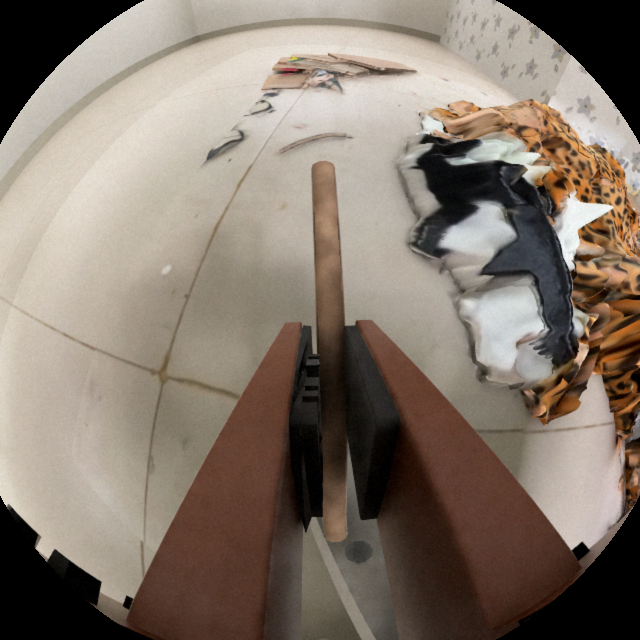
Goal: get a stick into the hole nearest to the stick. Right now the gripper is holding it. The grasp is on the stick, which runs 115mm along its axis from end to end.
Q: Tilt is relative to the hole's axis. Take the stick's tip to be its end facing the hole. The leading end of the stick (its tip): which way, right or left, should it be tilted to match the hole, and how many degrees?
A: Left, 3°
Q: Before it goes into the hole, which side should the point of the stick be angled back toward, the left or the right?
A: It should be angled back toward the left.
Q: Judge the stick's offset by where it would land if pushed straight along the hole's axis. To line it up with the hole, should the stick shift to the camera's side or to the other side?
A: the camera's side
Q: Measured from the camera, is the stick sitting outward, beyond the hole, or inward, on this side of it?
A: Outward
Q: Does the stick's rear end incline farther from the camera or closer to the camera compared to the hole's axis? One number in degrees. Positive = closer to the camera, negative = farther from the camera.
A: -15
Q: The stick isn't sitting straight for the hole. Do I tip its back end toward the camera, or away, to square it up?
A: Toward
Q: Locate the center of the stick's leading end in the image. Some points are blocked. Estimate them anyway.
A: [335, 535]
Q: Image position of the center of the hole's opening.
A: [358, 551]
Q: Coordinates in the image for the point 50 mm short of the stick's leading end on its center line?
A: [331, 387]
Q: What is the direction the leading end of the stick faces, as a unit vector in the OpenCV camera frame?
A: [0.04, 0.99, -0.09]
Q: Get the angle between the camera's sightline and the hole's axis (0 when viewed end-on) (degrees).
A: 27°
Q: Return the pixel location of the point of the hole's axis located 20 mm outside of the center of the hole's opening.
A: [363, 521]
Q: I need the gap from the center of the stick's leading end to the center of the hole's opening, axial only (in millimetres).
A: 6.3 mm
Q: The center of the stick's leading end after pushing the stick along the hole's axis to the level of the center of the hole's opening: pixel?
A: [335, 543]
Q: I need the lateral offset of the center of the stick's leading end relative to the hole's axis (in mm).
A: 8.3 mm
